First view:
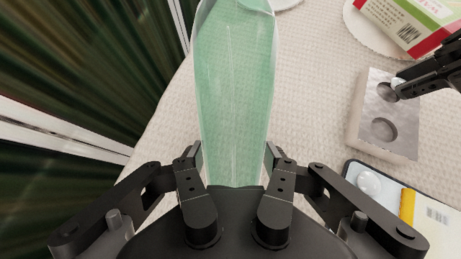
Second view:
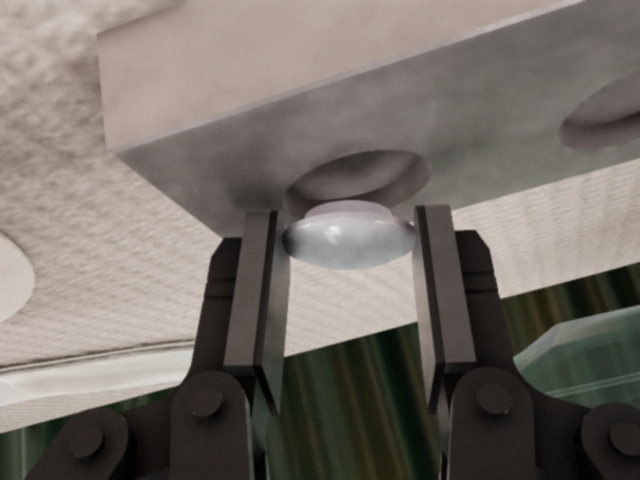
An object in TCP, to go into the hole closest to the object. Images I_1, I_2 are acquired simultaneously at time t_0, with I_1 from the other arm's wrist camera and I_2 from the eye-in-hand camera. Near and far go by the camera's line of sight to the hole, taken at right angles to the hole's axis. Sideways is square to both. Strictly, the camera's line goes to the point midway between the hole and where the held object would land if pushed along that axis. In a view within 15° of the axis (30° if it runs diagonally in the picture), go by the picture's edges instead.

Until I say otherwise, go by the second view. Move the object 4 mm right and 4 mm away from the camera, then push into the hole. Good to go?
No. Tilt the object's back end 11° right, pivoting on its leading end. Then make that move, and guide it straight in.
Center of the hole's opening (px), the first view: (388, 92)
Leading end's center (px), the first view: (397, 88)
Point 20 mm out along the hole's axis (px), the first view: (402, 83)
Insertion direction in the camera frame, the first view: [-0.03, 0.34, 0.94]
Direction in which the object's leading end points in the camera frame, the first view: [-0.14, 0.47, 0.87]
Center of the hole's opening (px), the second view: (357, 189)
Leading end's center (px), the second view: (348, 218)
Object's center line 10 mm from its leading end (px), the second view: (349, 261)
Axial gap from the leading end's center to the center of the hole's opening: 8 mm
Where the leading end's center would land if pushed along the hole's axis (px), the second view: (340, 186)
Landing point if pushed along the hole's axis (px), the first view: (391, 91)

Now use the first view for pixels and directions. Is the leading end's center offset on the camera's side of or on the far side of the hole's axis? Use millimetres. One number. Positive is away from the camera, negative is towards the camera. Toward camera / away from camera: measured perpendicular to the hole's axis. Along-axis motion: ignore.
5

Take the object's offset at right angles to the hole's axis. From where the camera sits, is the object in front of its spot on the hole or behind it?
behind

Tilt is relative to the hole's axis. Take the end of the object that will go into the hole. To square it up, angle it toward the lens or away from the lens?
Away from the lens

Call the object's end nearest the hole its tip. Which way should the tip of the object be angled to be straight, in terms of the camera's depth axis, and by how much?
Away from the camera, 10°
